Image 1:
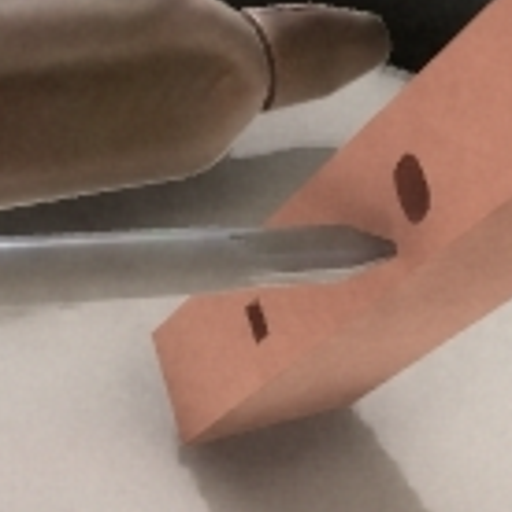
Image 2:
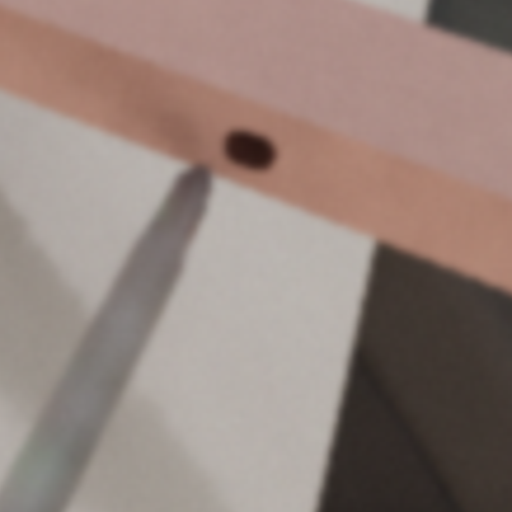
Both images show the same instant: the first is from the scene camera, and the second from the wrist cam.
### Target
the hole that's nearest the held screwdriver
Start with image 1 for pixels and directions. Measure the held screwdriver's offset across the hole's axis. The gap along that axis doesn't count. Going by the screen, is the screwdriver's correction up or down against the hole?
The correction is up on the screen.
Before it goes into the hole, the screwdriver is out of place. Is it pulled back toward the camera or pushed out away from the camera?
Pushed out
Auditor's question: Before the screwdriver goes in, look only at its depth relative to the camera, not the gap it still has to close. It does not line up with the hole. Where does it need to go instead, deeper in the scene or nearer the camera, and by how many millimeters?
Nearer the camera, 3.1 mm
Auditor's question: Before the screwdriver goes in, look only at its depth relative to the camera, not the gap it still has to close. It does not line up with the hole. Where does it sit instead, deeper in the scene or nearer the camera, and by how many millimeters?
Deeper in the scene, 3.1 mm
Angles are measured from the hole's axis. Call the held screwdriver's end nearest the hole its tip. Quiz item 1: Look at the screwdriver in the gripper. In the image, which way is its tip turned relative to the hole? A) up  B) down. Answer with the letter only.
B
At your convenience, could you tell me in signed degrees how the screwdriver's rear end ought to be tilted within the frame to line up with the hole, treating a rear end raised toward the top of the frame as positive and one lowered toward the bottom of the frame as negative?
-8°
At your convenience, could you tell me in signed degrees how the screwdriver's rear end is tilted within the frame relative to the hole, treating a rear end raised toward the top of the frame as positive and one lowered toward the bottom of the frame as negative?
+8°
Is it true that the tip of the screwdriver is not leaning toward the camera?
No
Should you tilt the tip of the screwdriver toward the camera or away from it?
away
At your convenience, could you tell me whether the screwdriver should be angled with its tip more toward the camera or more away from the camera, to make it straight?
Away
